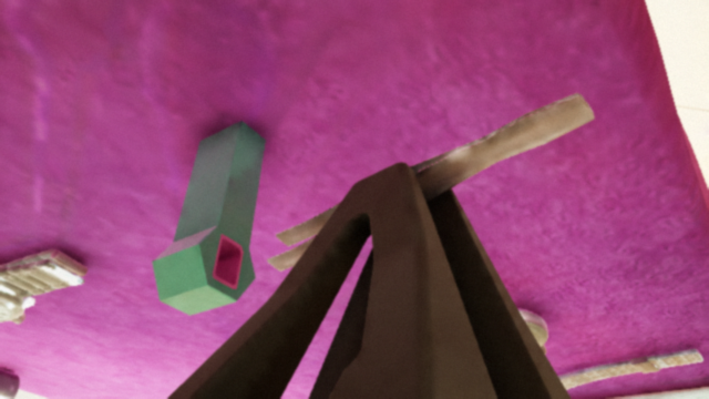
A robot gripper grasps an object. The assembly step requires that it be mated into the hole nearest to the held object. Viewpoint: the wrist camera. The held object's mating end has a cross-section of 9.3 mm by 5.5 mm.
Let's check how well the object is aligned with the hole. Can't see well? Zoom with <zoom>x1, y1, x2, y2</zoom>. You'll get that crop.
<zoom>140, 160, 360, 380</zoom>
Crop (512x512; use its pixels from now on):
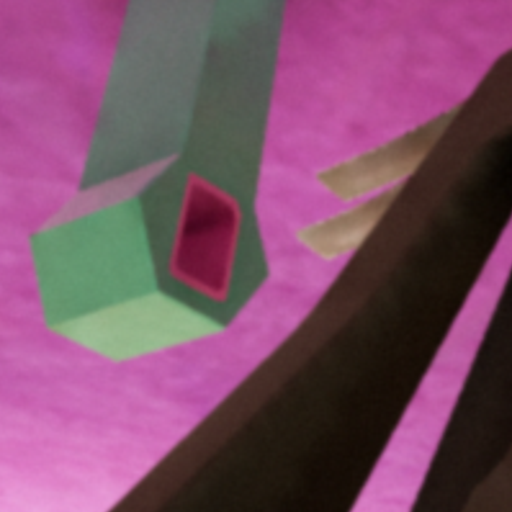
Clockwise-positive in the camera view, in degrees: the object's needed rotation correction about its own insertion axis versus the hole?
-11°
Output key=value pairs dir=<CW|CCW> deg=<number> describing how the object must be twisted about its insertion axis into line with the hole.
dir=CCW deg=11
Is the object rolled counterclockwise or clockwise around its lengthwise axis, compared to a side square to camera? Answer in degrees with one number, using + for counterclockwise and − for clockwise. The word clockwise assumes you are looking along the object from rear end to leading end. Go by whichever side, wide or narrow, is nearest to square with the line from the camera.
36
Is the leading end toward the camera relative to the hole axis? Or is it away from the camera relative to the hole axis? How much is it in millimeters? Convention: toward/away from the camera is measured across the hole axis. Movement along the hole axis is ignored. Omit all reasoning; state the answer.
toward, 3.1 mm
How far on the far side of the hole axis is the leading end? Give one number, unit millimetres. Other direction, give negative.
-3.1
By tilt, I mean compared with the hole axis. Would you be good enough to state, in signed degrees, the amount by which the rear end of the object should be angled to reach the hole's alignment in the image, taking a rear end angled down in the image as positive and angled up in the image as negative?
+6°
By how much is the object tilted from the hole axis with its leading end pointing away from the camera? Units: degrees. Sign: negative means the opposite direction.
1
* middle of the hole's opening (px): (206, 237)
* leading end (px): (319, 217)
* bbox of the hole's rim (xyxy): [174, 181, 237, 294]
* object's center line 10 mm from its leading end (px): (386, 184)
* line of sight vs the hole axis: 47 degrees
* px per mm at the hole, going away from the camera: 6.0
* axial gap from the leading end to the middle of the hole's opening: 19.1 mm
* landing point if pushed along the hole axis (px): (193, 259)
